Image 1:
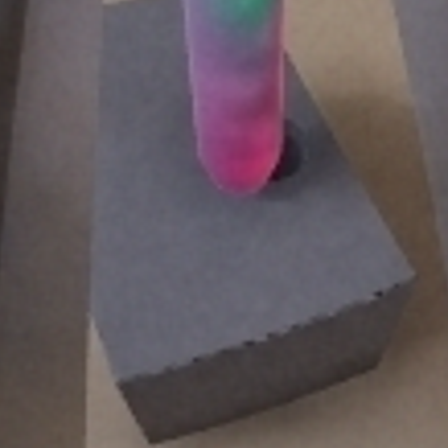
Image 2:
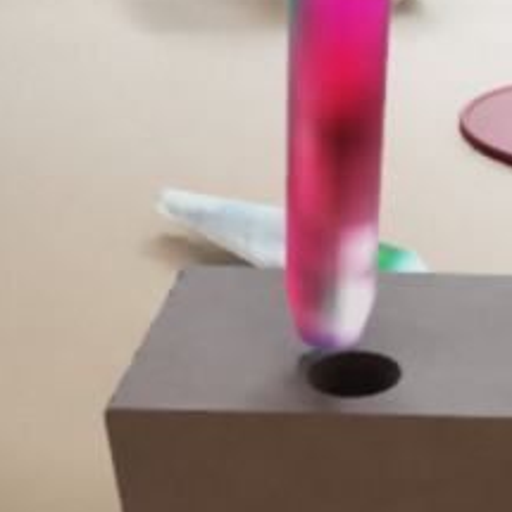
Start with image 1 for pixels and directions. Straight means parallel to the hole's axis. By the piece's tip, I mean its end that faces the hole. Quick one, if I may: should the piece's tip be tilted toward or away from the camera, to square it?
Away
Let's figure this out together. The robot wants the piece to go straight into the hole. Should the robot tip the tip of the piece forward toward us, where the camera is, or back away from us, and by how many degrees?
Back away from us, 5.1 degrees.
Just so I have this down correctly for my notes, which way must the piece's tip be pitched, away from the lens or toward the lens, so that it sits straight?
Away
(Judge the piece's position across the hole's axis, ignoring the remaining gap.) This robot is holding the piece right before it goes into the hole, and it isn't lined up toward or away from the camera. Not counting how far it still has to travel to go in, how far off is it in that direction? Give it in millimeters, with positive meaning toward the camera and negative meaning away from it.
+5.4 mm
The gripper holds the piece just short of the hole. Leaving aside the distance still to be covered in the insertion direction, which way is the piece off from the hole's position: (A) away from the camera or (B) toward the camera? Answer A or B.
B
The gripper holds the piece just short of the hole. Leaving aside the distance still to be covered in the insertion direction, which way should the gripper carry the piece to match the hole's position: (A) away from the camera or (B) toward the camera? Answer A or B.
A
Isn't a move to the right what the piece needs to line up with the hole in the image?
Yes
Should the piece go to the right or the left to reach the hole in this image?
The right
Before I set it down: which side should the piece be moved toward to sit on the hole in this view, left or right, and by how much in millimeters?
Right, 3.6 millimeters
